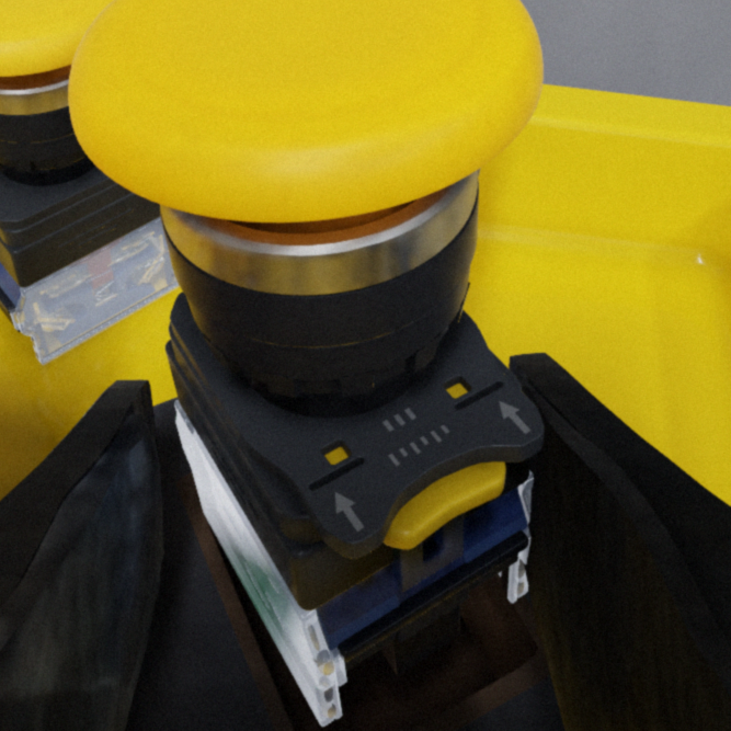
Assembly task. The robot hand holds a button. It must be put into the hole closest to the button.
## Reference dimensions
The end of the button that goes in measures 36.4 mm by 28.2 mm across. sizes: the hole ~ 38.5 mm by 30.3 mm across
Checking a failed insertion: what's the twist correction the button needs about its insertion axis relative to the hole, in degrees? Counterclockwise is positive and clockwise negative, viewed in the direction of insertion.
-4°
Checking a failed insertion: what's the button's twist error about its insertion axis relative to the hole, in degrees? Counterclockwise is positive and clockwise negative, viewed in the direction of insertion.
4°
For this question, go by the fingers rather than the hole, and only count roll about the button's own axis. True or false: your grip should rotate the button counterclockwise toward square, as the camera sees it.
False
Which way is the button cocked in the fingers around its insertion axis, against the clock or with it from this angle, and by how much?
Against the clock, 28°
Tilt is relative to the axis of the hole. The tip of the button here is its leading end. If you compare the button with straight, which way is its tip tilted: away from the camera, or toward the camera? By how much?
Toward the camera, 6 degrees
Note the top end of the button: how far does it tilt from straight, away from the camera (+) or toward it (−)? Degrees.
6°
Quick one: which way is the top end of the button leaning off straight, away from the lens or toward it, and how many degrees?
Away from the lens, 6°
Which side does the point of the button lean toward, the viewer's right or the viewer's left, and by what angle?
The viewer's right, 7°
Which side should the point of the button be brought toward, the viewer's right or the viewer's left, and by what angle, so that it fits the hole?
The viewer's left, 7°
